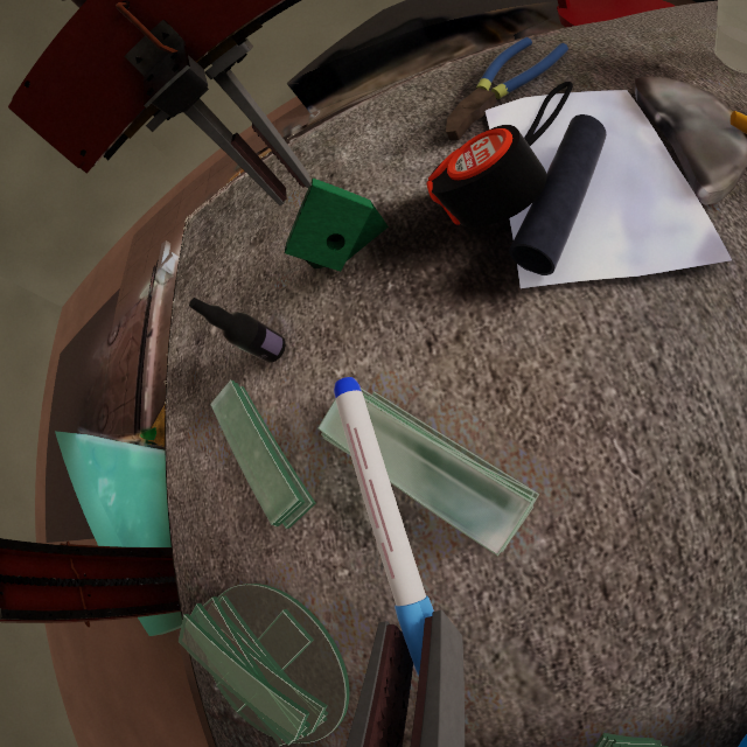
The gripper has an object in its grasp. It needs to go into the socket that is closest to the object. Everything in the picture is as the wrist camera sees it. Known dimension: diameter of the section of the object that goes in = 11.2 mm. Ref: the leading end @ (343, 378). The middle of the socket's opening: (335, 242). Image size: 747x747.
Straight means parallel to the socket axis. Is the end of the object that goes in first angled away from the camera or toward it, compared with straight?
toward
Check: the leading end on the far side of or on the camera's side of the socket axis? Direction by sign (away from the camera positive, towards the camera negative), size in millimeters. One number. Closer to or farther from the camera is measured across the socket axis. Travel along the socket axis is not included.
-2.1
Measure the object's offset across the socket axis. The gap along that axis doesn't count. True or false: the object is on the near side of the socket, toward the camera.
True
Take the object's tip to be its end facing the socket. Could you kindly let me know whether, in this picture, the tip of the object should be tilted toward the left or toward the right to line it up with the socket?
The tip should be tilted toward the right.
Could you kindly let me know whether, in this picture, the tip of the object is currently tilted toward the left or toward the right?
The tip is tilted toward the left.
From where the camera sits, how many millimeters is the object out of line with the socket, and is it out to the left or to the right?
2.7 mm, to the left
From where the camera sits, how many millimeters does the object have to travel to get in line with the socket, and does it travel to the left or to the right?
2.7 mm, to the right
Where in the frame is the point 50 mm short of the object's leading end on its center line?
(377, 493)
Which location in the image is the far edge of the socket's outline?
(336, 250)
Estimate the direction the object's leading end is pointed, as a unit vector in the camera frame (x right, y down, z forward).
[-0.28, -0.86, 0.42]
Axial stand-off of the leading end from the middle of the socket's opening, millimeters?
141.9 mm
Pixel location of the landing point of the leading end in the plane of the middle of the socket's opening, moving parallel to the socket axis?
(331, 239)
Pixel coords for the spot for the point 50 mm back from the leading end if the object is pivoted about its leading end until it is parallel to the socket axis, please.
(354, 483)
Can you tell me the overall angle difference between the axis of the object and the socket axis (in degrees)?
21°
